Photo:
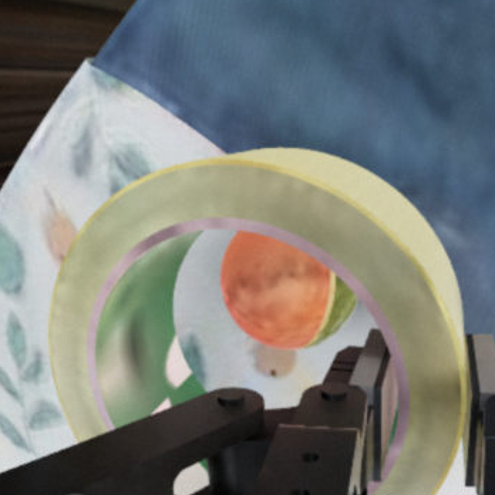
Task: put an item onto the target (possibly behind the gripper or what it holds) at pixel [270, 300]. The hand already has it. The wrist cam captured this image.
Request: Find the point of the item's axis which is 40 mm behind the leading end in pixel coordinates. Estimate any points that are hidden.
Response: (245, 378)

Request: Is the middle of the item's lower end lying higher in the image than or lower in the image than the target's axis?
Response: Lower

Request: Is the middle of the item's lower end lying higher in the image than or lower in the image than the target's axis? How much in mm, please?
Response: Lower, 4.2 mm

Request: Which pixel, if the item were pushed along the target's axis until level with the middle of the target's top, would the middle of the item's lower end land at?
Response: (295, 313)

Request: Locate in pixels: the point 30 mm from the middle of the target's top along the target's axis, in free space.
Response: (239, 334)

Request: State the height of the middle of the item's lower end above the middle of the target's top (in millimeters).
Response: 10.3 mm

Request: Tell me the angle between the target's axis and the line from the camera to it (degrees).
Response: 25 degrees

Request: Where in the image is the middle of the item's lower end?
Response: (286, 325)
